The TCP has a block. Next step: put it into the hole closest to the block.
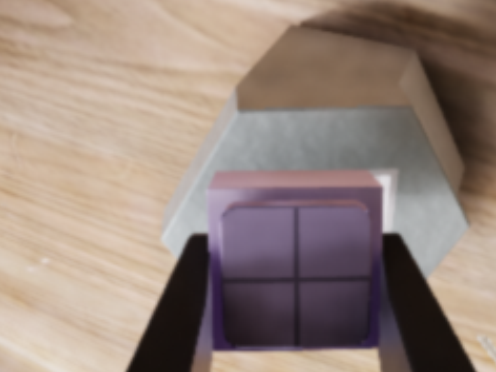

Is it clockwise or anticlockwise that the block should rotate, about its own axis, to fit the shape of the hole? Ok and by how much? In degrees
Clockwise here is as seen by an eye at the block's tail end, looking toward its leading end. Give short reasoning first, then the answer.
Across its leading end, its midline runs from (217, 245) to (367, 243)
Matched to the hole, that would run from (217, 245) to (367, 243)
So it's rolled about 0°
Answer: 0 deg
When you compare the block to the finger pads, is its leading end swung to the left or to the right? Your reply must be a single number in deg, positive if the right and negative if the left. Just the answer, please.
0
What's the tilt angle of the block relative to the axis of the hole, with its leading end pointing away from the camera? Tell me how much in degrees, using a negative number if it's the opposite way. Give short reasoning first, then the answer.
Leading end at (292, 244)
20 mm back along its center line: (296, 273)
If it were straight, that would be at (303, 307)
The difference has a component of 29.8 px nearer to the camera
At about 4.13 px/mm, that's 29.8 / 4.13 = 7.2 mm
Its tail end leans asin(7.2 / 20) = 21° that way, so its leading end points further from the camera
Answer: 21
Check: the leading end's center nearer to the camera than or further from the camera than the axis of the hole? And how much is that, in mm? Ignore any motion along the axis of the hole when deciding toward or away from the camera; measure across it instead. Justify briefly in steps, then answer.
Leading end at (292, 244), hole at (320, 234)
Gap along the axis ≈ 28.0 mm
Pushed straight in, it lands at (281, 177)
Its miss has a component of 64.0 px nearer to the camera
Scale that way ≈ 3.3 px/mm
Offset = 64.0 / 3.3 = 19.4 mm
Answer: 19.4 mm nearer
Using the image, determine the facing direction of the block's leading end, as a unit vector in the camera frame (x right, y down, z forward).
[-0.05, -0.18, 0.98]
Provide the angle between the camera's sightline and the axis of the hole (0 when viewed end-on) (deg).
36
